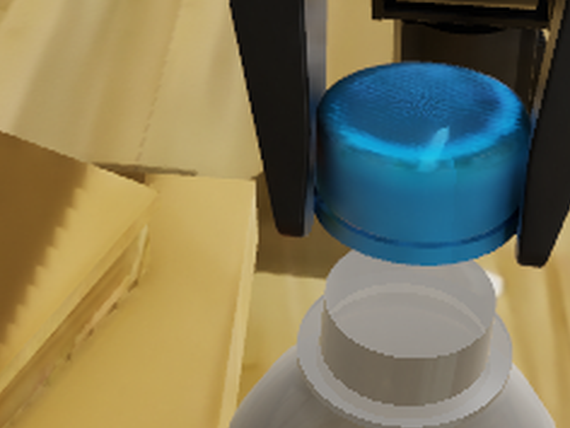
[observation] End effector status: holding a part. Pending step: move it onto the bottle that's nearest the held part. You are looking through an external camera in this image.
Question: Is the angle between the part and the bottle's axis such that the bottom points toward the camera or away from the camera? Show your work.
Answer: If it were straight, the part would be seen about 50° from end-on
It's seen about 55° from end-on
Its back end leans 55 - 50 = 5° away from the camera, so its bottom points toward the camera
=> Toward

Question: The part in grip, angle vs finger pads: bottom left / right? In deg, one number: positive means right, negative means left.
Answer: +1

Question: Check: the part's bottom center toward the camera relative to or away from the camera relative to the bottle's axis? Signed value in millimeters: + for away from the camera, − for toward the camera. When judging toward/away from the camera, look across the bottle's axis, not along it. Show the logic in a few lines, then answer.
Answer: Bottom at [416, 199], bottle at [409, 294]
Gap along the axis ≈ 13.4 mm
Pushed straight on, it lands at [413, 265]
Its miss has a component of 28.5 px away from the camera
Scale that way ≈ 4.52 px/mm
Offset = 28.5 / 4.52 = 6.3 mm
=> +6.3
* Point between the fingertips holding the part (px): [422, 250]
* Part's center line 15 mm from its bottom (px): [421, 114]
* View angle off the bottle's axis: 46°
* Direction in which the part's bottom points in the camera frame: [0.02, 0.89, 0.46]
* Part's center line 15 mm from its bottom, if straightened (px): [421, 119]
